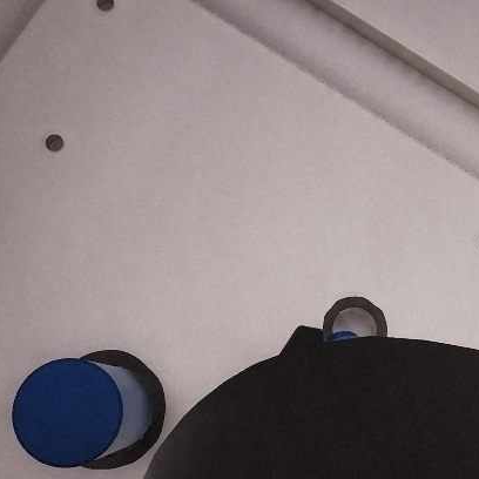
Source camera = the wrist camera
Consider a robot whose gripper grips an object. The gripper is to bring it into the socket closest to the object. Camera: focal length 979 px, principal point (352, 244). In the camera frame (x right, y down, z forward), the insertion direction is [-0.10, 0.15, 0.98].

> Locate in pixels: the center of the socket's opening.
(355, 329)
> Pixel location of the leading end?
(343, 353)
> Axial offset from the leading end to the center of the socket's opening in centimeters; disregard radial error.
Can't tell exactly when looking along the axis: probably 0.90 to 2.90 cm. A side view would settle it.
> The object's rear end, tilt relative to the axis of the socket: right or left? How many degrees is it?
Can't tell exactly from this view: somewhere between 29 degrees left and 23 degrees right. I'd look again from closer, or from another side.
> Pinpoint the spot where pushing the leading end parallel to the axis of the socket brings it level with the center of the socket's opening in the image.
(335, 357)
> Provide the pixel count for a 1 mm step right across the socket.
5.1
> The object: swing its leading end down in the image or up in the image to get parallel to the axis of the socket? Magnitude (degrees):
Can't tell exactly from this view: probably between 4 degrees down and 56 degrees down. A closer look or another angle would help.
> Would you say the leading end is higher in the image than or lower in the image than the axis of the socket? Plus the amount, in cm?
Lower, 0.54 cm
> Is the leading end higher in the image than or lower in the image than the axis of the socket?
Lower
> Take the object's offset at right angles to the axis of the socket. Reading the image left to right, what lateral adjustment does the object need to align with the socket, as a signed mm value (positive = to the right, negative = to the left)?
+3.9 mm
